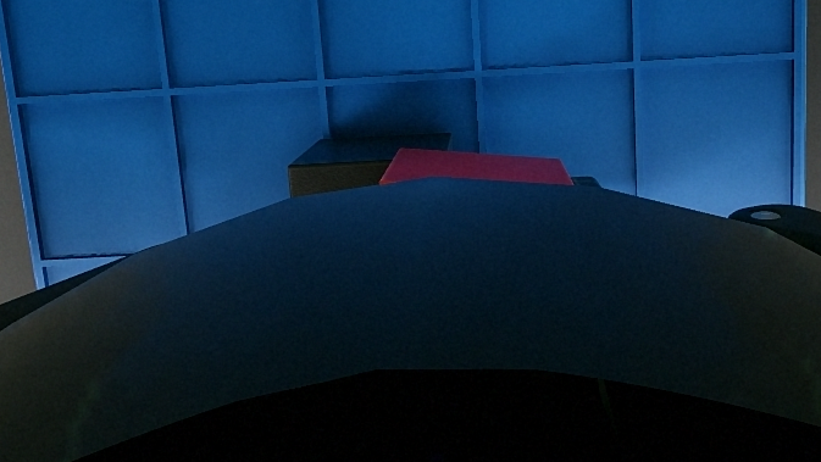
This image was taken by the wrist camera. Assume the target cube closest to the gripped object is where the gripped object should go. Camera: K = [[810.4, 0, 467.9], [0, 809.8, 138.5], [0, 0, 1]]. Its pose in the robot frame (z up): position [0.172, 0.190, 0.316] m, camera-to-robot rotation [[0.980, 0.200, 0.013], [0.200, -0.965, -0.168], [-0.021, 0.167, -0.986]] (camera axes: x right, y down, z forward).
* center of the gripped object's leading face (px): (474, 231)
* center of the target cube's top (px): (371, 238)
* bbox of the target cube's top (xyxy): [285, 156, 455, 316]
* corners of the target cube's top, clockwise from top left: (285, 164), (445, 156), (455, 309), (300, 316)
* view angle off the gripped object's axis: 15.4°
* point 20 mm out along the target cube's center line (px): (357, 267)
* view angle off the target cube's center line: 18.4°
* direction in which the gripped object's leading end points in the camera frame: [0.02, -0.15, 0.99]
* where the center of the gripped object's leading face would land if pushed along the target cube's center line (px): (474, 228)
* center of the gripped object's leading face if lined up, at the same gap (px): (369, 241)
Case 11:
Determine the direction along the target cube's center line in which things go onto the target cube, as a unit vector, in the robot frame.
[0.00, 0.00, -1.00]
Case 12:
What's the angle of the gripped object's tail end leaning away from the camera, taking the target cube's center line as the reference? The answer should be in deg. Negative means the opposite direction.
-0.8
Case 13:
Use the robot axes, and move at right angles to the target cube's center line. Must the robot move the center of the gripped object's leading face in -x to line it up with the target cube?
yes
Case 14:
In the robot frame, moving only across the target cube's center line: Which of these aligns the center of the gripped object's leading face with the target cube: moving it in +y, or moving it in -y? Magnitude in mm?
7 mm -y
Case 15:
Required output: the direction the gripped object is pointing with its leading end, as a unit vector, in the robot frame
[0.00, -0.01, -1.00]
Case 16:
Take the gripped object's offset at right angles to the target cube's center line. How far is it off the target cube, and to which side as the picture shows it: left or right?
22 mm to the right
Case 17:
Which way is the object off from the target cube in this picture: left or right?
right
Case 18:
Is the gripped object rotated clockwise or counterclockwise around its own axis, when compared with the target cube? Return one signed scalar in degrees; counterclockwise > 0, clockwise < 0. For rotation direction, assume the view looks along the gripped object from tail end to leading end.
-7.0
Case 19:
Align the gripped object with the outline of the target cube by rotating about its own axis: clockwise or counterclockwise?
counterclockwise
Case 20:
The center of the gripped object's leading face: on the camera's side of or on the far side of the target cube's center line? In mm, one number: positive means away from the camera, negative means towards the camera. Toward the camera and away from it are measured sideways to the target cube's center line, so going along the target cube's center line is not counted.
-8
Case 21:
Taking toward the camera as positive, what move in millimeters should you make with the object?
-8 mm
